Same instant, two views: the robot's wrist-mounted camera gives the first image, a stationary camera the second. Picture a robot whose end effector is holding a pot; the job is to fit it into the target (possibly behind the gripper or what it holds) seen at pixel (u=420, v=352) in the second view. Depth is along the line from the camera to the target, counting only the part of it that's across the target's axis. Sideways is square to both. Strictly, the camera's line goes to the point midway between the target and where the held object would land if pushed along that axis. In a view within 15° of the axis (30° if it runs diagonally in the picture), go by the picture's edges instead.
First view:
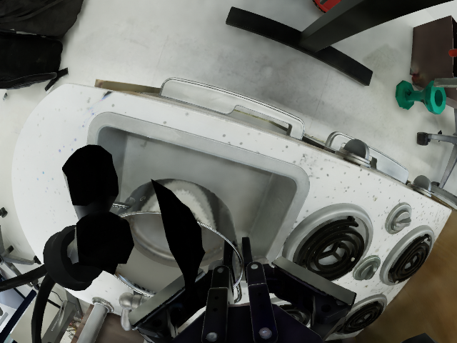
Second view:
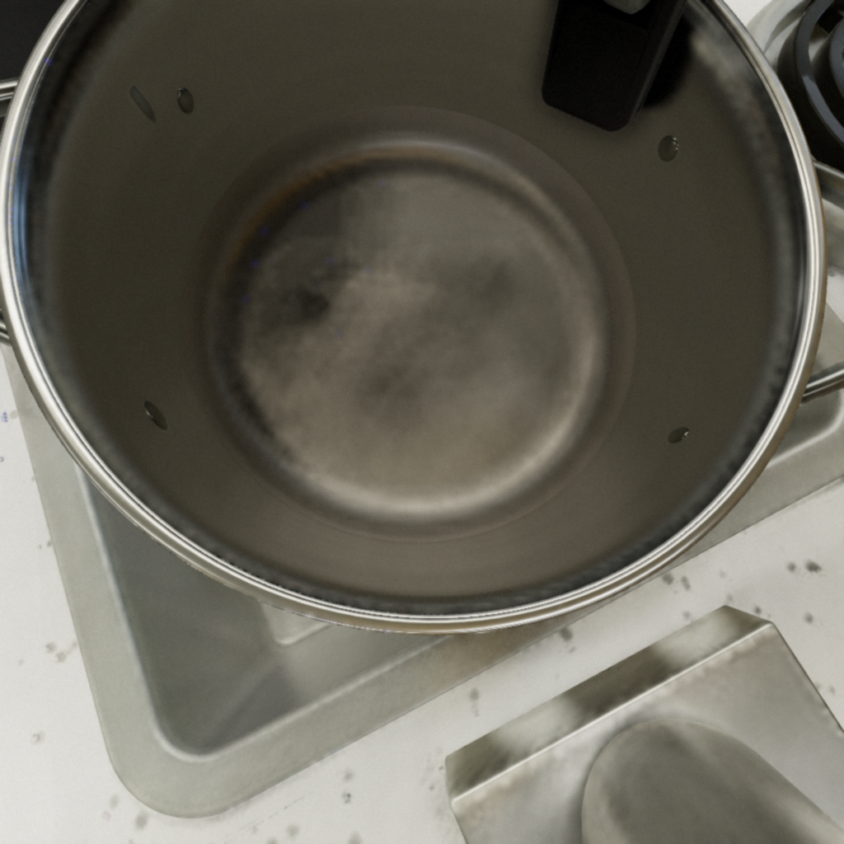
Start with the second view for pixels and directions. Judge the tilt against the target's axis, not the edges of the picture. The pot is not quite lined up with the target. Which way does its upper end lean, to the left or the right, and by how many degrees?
To the right, 6°
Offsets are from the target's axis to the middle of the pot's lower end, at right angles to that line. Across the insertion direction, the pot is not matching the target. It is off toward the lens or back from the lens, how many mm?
Back from the lens, 1 mm.
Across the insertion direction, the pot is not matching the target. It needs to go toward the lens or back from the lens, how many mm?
Toward the lens, 1 mm.
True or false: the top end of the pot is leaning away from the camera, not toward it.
False
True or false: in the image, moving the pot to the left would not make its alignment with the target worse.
False
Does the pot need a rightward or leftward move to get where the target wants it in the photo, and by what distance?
Rightward, 1 mm
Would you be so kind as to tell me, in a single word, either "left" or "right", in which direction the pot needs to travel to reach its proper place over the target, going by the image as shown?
right
